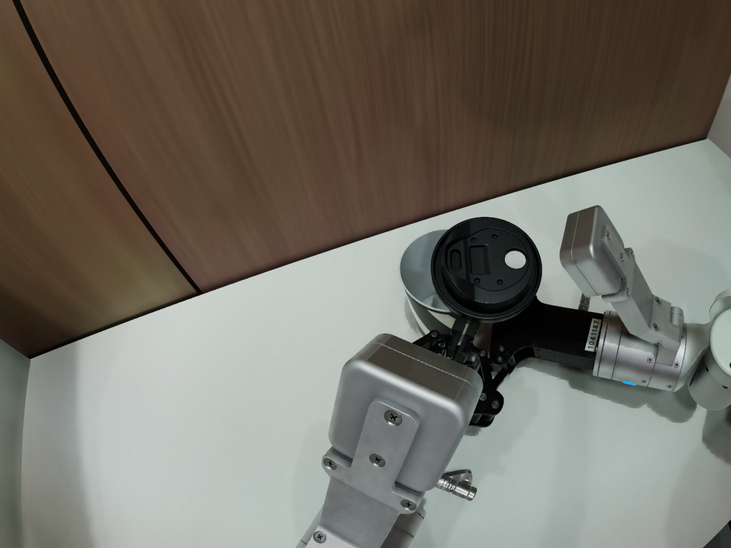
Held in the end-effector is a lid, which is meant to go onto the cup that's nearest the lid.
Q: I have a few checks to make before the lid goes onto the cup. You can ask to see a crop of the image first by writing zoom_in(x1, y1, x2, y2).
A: zoom_in(330, 160, 620, 450)
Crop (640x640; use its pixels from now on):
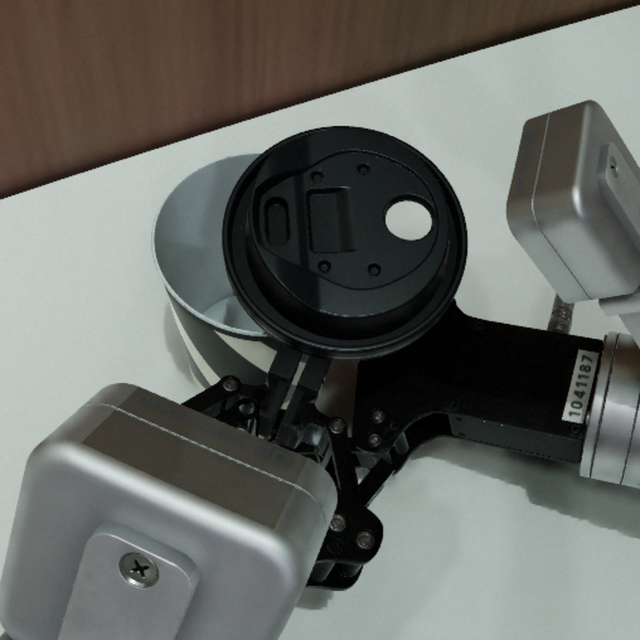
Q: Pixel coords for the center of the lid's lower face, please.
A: x=344, y=242
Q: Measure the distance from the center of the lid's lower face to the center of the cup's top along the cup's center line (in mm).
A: 11.3
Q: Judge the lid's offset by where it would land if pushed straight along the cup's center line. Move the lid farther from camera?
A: Yes
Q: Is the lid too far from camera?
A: No
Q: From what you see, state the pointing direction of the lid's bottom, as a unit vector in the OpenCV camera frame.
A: [0.23, 0.41, 0.88]
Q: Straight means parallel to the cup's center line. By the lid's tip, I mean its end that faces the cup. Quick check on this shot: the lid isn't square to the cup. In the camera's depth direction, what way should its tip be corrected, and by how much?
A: Toward the camera, 13°
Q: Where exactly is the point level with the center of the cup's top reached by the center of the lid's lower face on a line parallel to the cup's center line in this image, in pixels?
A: x=340, y=260
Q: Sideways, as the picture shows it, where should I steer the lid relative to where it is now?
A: Further left
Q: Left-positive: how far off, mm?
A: -29.9 mm
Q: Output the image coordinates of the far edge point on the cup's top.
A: x=279, y=152
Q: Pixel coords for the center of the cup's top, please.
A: x=265, y=235
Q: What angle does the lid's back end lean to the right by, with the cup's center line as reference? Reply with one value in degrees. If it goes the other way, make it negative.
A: -2
